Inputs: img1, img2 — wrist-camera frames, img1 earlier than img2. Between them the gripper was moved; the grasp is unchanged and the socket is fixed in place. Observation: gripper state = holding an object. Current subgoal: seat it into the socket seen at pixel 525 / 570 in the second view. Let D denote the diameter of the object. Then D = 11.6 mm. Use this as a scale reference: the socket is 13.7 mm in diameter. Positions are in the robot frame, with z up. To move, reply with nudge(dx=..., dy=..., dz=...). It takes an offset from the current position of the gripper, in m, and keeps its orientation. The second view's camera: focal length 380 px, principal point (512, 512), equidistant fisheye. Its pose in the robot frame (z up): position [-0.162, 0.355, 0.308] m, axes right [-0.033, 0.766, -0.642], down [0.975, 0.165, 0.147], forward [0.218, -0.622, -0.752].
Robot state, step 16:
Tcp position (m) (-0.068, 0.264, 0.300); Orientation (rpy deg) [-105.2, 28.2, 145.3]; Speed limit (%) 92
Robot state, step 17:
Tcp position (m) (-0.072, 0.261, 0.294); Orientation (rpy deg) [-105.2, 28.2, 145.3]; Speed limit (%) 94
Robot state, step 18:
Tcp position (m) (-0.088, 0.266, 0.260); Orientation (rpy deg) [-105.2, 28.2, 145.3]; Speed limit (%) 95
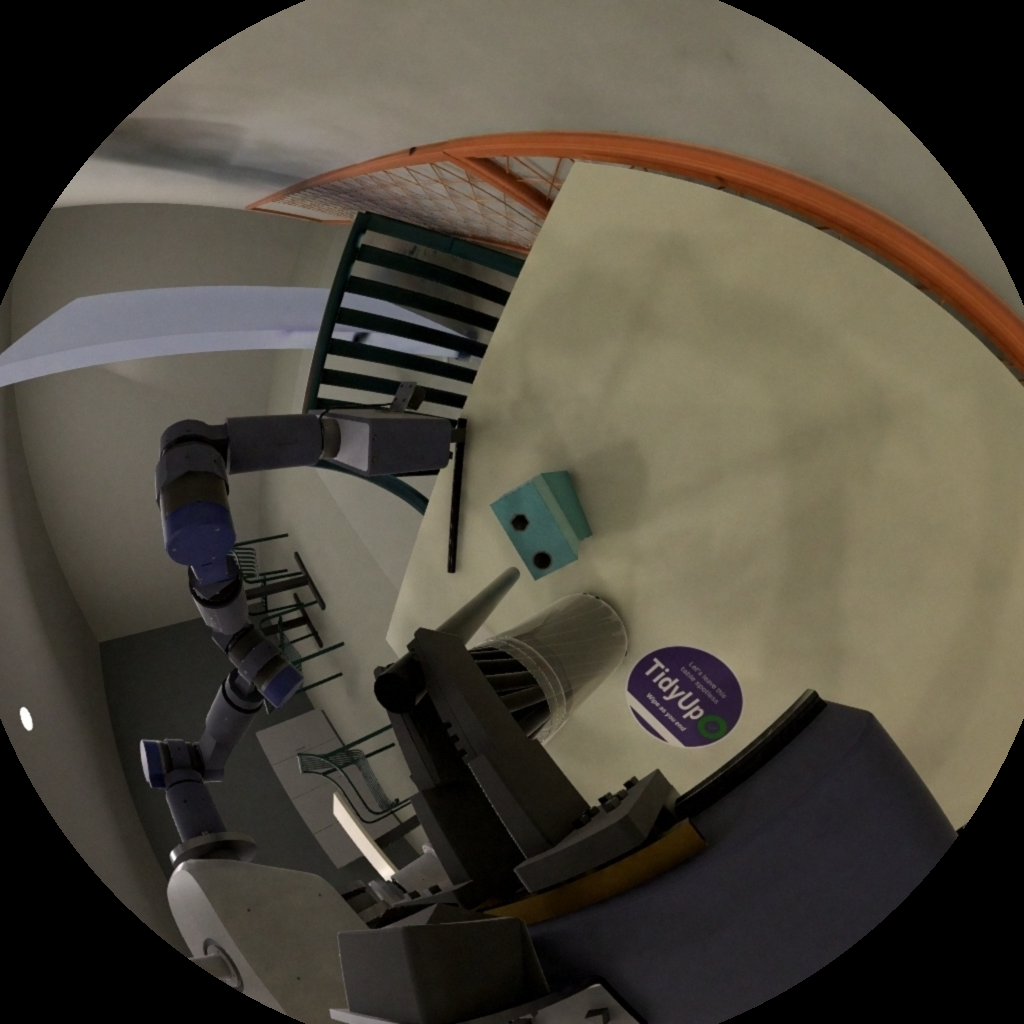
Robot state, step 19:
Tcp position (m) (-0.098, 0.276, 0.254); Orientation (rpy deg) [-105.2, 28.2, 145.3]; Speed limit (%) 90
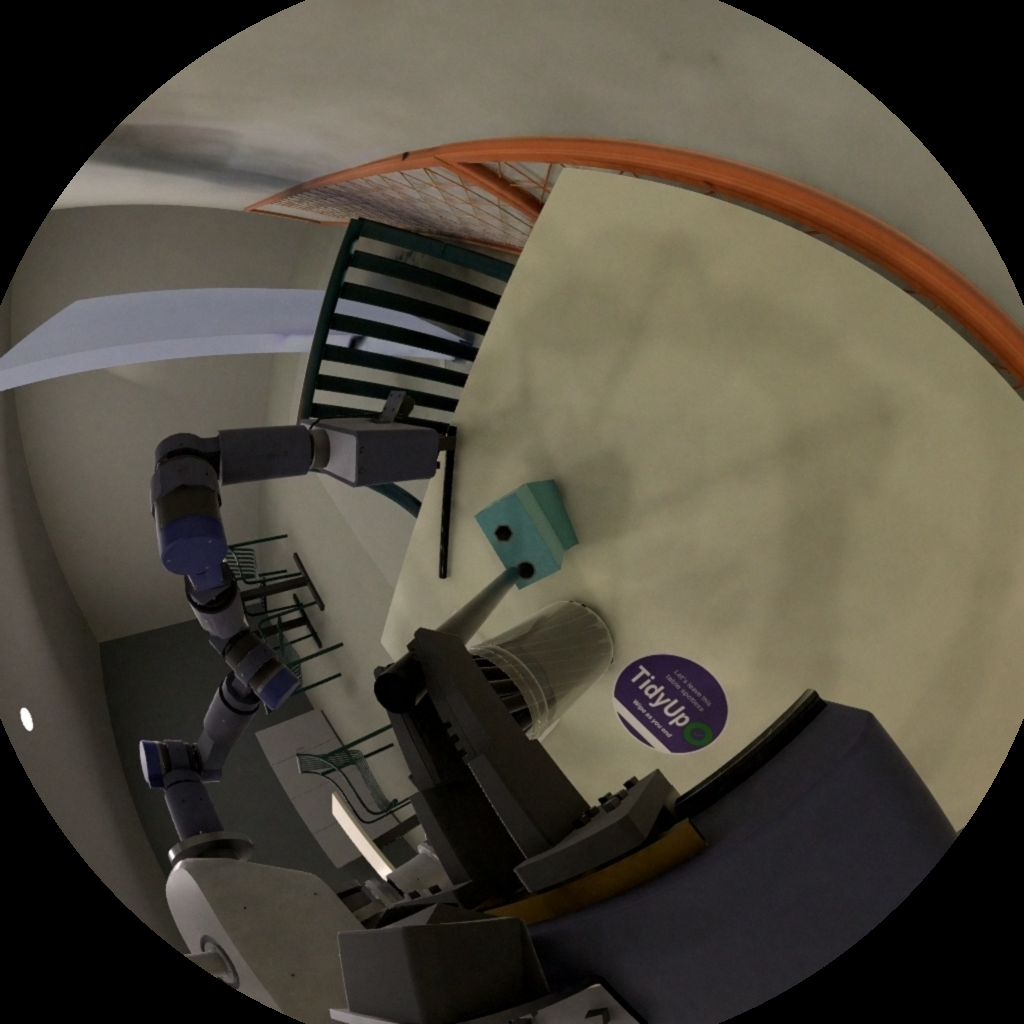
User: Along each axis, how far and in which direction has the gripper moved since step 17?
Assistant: (-0.026, 0.015, -0.040)
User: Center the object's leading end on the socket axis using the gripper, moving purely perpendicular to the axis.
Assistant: nudge(dx=0.004, dy=0.006, dz=-0.003)
